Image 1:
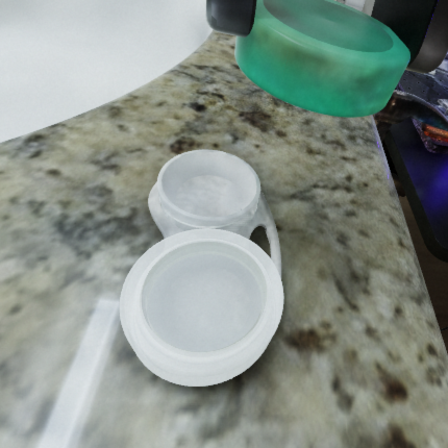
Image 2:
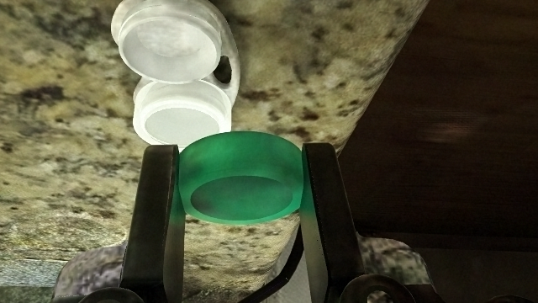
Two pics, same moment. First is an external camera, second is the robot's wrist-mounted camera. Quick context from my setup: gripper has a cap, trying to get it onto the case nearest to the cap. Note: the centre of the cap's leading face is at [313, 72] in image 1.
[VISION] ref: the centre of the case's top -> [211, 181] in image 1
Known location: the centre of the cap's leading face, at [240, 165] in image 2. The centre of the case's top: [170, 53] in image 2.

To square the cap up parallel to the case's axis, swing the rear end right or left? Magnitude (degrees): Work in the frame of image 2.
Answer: Left, 1.3 degrees

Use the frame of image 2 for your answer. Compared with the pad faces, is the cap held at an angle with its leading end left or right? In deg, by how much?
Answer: Right, 0.1 degrees

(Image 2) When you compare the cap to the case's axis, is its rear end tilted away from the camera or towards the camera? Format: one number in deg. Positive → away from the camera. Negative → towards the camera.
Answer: -0.7

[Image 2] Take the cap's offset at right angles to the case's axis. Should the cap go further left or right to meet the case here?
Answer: left
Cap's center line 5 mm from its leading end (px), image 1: [322, 45]
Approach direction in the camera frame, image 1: [-0.22, 0.61, 0.76]
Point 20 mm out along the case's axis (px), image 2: [164, 116]
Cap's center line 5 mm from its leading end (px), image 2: [241, 184]
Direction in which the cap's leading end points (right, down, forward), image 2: [-0.05, -0.86, 0.51]
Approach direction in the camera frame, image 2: [-0.03, -0.86, 0.51]
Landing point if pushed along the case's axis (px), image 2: [240, 58]
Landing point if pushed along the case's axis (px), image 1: [280, 190]
